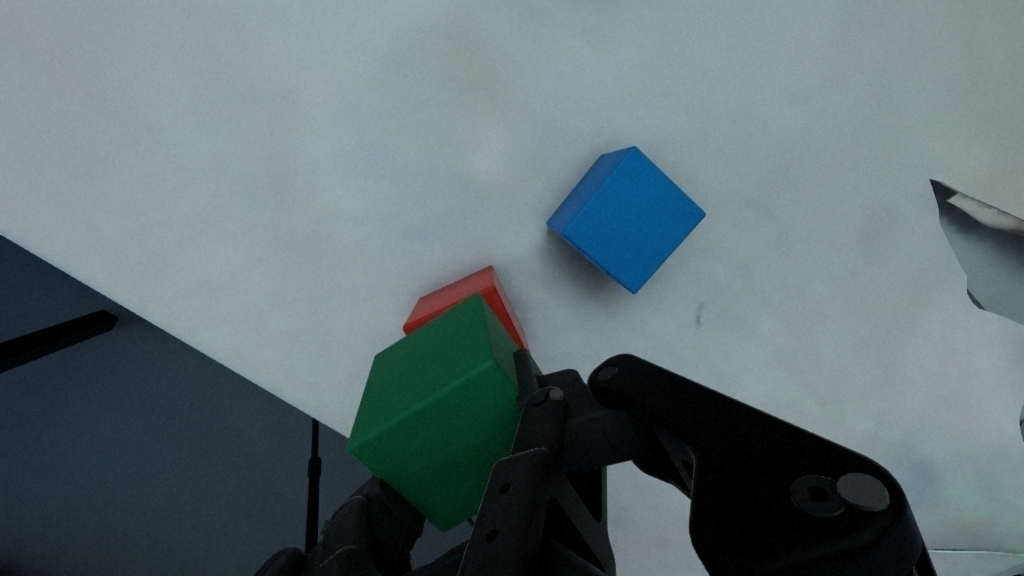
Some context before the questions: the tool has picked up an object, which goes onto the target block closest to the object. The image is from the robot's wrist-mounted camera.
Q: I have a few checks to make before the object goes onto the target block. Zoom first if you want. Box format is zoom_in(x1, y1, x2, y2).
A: zoom_in(370, 200, 720, 550)
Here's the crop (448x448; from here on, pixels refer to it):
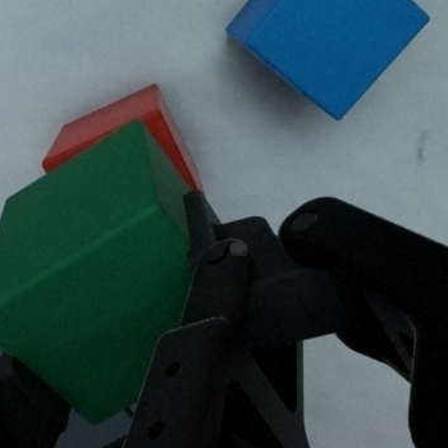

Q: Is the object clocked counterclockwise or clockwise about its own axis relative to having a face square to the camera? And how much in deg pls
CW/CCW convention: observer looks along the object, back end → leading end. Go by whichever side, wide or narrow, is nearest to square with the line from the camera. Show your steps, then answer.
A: Across its leading end, its midline runs from (51, 248) to (178, 171)
Square to the camera, that would run from (36, 217) to (188, 203)
So it's rolled about 31° counterclockwise
Answer: Counterclockwise, 31°

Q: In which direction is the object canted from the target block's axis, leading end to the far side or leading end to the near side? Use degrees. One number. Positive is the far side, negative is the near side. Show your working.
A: If it were straight, the object would be seen about 27° from end-on
It's seen about 34° from end-on
Its back end leans 34 - 27 = 7° to the far side, so its leading end points to the near side
Answer: -7

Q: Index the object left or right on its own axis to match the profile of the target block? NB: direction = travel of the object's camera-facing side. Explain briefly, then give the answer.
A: Across its leading end, its midline runs from (51, 248) to (178, 171)
Matched to the target block, that would run from (46, 242) to (182, 178)
So it's rolled about 7° left
Answer: Right

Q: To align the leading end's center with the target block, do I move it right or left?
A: Right

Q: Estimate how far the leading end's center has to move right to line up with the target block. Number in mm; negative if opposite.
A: 4.1

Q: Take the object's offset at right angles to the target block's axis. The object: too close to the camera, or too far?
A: Too close

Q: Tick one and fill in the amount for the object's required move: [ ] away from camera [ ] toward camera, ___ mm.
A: Away from camera, 4.7 mm

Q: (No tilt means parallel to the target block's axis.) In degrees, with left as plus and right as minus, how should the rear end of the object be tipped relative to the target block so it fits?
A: +6°

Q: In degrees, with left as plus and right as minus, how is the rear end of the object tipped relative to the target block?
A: -6°

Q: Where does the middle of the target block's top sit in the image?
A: (128, 191)

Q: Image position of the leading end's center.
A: (114, 210)

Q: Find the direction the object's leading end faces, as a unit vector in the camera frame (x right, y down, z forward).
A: [-0.16, -0.38, 0.91]

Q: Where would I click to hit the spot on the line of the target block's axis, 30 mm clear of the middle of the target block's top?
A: (124, 230)

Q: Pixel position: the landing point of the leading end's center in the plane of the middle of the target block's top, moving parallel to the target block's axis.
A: (118, 179)

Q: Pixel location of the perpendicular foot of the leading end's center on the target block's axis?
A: (125, 224)
